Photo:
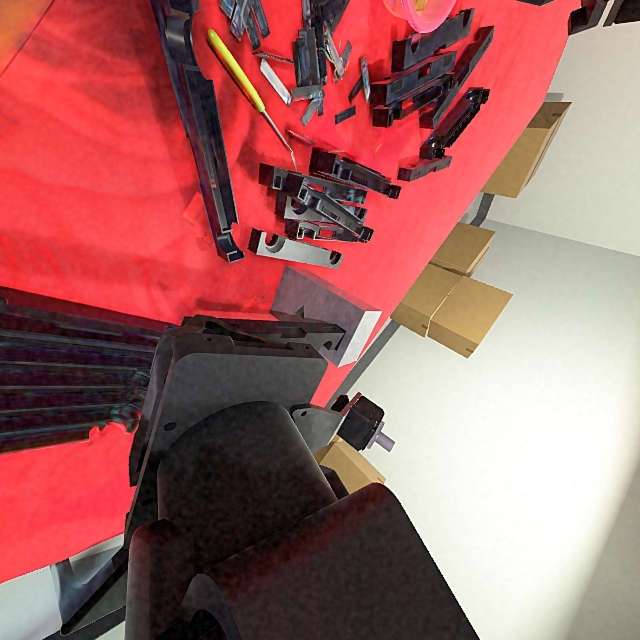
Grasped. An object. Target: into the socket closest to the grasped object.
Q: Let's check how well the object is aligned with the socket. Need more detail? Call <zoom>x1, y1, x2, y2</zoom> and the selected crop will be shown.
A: <zoom>250, 300, 350, 400</zoom>
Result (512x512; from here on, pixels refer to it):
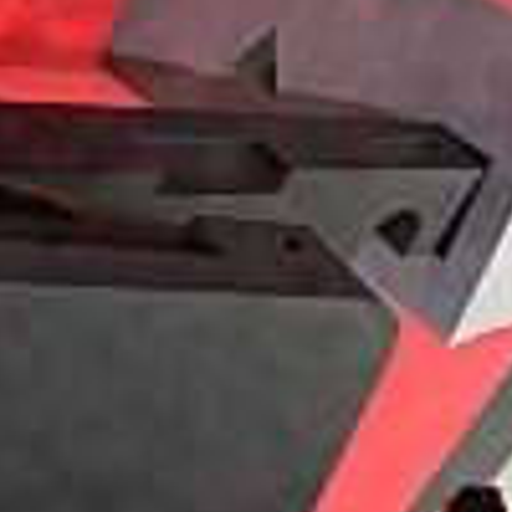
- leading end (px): (428, 187)
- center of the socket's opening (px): (433, 186)
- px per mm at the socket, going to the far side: 3.1
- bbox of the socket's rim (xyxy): [378, 112, 493, 261]
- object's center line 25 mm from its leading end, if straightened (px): (373, 196)
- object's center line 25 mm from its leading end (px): (374, 189)
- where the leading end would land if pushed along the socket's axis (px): (439, 185)
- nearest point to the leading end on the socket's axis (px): (422, 188)
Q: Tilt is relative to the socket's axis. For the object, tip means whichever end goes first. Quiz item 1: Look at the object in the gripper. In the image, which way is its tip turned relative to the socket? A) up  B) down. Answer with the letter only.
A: B
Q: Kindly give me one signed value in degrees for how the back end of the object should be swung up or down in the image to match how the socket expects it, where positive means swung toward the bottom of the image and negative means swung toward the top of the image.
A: +4°
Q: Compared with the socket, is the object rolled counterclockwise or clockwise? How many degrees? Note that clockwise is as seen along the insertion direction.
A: 6° clockwise
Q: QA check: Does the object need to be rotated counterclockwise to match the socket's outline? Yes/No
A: Yes
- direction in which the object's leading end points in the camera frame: [0.59, 0.04, 0.80]
